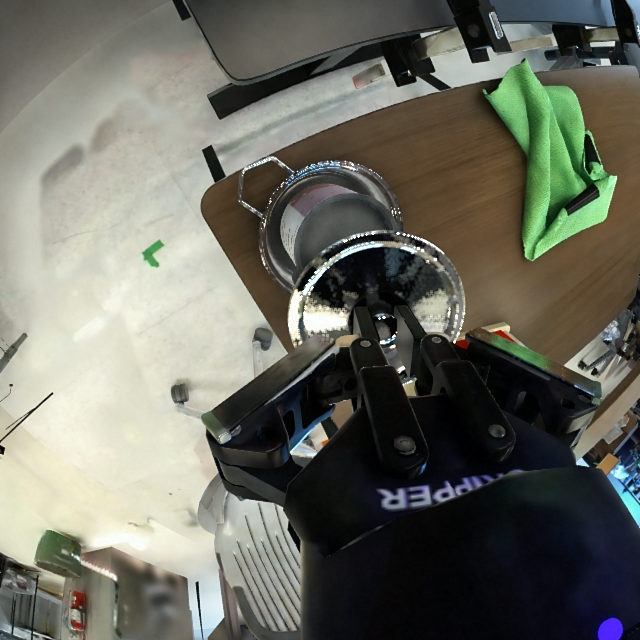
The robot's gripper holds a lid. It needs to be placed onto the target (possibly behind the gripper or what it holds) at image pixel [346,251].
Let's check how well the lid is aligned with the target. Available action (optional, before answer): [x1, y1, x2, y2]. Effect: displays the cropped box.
[230, 120, 560, 450]
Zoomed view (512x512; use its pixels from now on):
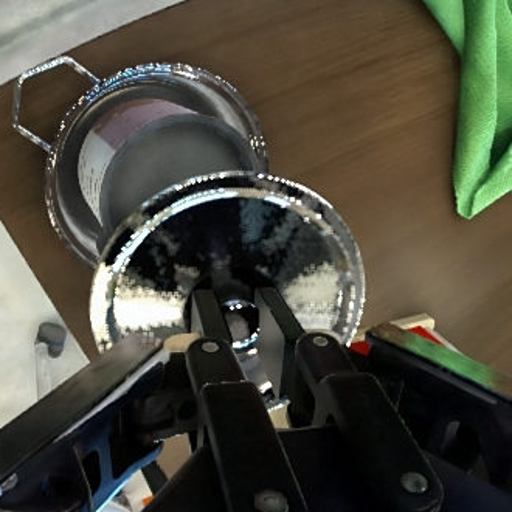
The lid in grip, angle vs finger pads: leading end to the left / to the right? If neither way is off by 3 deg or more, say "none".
none
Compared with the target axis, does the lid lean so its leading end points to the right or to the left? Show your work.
Leading end at [231, 307]
10 mm back along its center line: [236, 322]
If it were straight, that would be at [243, 322]
The difference has a component of 6.7 px to the left
At about 2.72 px/mm, that's 6.7 / 2.72 = 2.5 mm
Its rear end leans asin(2.5 / 10) = 14° that way, so its leading end points to the right
Answer: right
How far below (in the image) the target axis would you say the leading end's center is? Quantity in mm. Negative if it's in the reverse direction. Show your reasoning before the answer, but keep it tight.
Leading end at [231, 307], target at [180, 204]
Gap along the axis ≈ 31.1 mm
Pushed straight on, it lands at [200, 270]
Its miss has a component of 68.9 px toward the bottom of the picture
Scale that way ≈ 2.4 px/mm
Offset = 68.9 / 2.4 = 28.7 mm
Answer: 28.7
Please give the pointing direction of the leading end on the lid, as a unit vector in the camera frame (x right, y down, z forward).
[-0.01, -0.48, 0.88]
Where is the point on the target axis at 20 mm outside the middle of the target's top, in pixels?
[199, 221]
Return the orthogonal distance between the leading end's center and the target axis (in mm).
30.2 mm
